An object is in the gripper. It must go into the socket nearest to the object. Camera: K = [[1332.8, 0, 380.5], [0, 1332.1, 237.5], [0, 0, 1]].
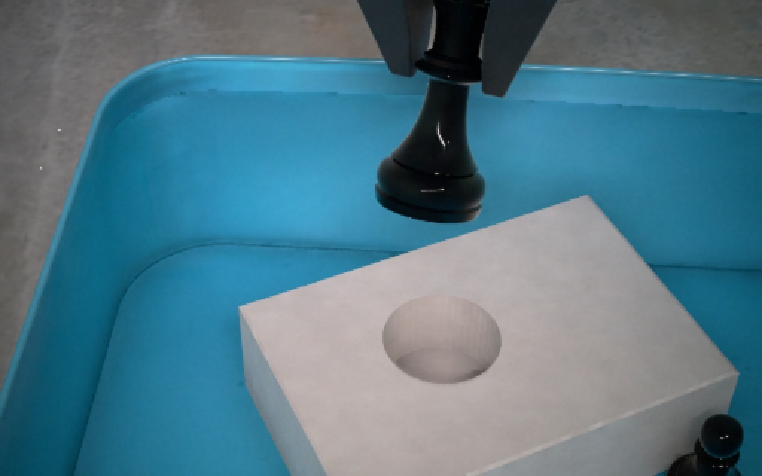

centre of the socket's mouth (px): x=441, y=337
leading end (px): x=426, y=206
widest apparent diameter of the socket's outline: 119 px
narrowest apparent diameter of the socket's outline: 89 px
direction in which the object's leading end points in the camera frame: [-0.16, 0.93, 0.32]
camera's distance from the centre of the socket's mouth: 26.6 cm
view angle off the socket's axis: 41.5°
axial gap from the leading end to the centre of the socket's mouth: 36.9 mm
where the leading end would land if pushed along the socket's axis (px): x=419, y=342
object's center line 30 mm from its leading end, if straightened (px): x=433, y=71
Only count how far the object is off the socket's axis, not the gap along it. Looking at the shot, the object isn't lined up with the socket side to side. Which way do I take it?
Right
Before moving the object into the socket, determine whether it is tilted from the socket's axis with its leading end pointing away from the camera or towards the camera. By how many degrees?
towards, 25.8°
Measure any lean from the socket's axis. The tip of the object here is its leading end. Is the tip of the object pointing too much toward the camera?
Yes
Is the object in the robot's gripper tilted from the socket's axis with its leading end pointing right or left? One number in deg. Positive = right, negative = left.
-6.8
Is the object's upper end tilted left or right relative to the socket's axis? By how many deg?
right, 6.8°
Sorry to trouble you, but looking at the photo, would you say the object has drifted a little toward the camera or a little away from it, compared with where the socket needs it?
toward
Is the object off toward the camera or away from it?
toward
